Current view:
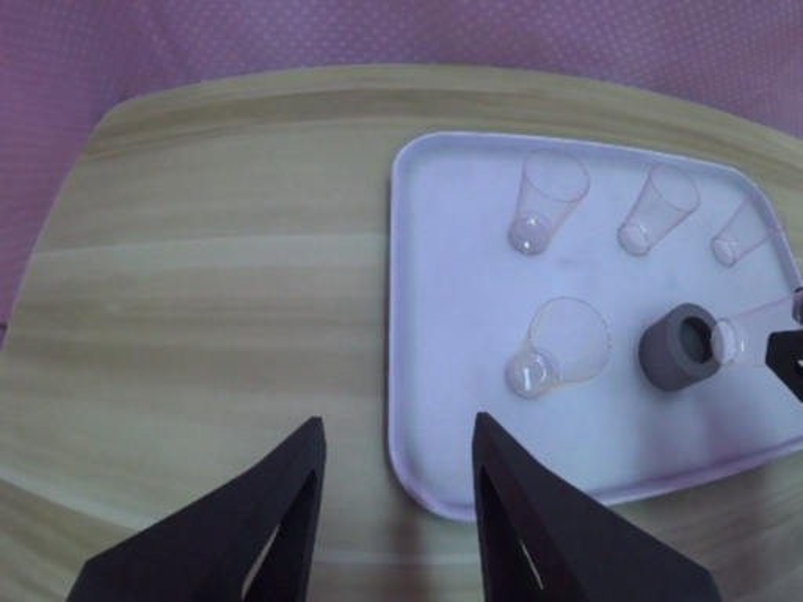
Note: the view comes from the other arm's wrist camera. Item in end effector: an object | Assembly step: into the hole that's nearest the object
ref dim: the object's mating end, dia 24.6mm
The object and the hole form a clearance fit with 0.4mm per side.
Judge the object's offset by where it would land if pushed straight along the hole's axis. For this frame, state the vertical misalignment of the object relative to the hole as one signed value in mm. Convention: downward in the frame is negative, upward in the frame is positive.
-8.0 mm

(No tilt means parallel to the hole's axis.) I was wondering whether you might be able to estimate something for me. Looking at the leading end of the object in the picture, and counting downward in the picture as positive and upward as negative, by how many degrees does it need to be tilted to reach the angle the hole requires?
+16°

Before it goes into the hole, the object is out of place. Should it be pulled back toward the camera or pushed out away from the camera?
Pulled back

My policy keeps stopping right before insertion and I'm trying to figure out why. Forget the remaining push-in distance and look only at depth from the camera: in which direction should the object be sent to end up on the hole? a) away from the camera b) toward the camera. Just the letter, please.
b
